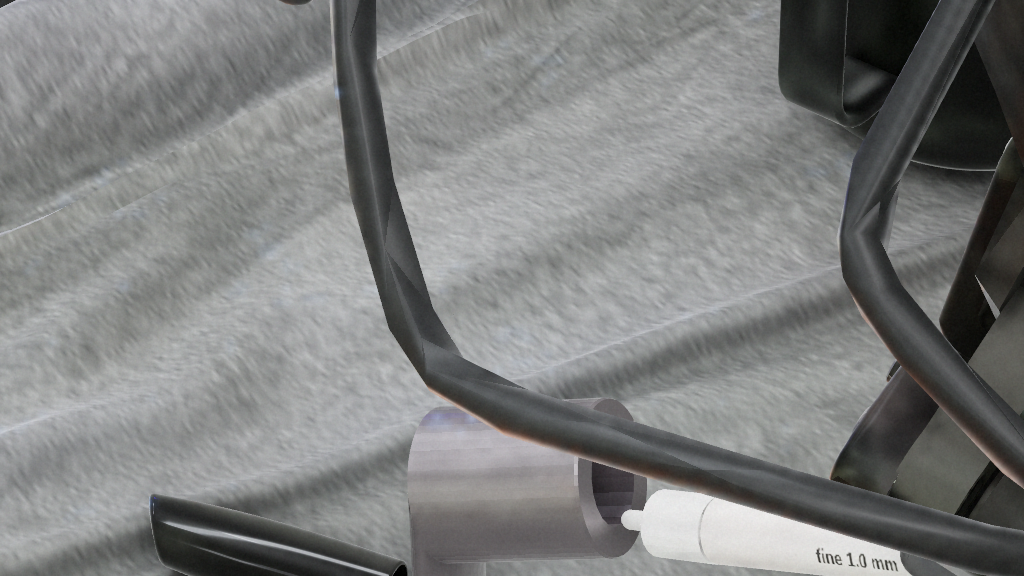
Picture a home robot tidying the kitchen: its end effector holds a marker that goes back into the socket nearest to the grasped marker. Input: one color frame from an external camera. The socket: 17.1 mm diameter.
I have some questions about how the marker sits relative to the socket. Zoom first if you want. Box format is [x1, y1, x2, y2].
[530, 266, 840, 576]
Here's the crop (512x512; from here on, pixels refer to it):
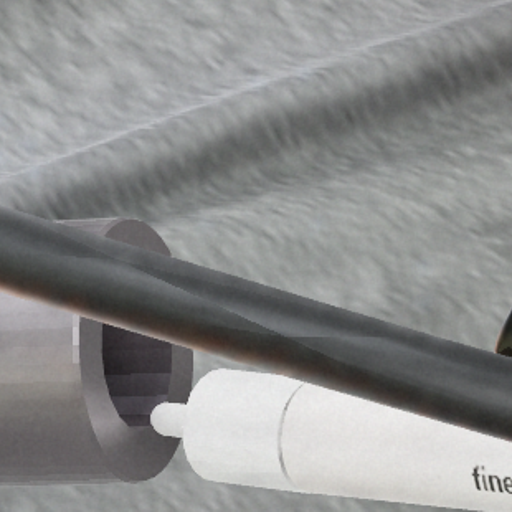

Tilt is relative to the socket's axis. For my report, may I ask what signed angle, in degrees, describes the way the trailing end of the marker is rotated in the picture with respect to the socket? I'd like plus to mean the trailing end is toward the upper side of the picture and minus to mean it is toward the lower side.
-7°

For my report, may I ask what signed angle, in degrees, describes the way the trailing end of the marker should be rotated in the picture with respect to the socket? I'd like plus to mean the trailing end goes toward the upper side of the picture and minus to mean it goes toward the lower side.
+7°

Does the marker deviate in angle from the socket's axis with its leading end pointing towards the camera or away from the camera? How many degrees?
Away, 14 deg

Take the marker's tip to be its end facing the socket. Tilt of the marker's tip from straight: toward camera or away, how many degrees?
Away, 14°

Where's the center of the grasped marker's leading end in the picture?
x=154, y=417

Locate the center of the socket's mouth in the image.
x=137, y=349

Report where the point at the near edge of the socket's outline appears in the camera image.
x=101, y=350

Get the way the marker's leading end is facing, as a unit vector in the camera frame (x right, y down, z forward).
[-0.75, -0.04, 0.66]

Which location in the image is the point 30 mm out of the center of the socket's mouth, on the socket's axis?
x=396, y=339

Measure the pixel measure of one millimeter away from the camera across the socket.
4.1

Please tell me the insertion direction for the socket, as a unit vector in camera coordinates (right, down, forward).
[-0.89, 0.06, 0.46]

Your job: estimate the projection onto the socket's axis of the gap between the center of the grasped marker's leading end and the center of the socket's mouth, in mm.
1.7 mm

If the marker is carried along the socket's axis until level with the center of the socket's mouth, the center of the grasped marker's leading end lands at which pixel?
x=140, y=417

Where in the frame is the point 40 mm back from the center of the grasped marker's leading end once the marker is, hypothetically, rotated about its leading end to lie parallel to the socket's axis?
x=504, y=405

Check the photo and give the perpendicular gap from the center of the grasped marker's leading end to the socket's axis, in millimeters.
7.2 mm
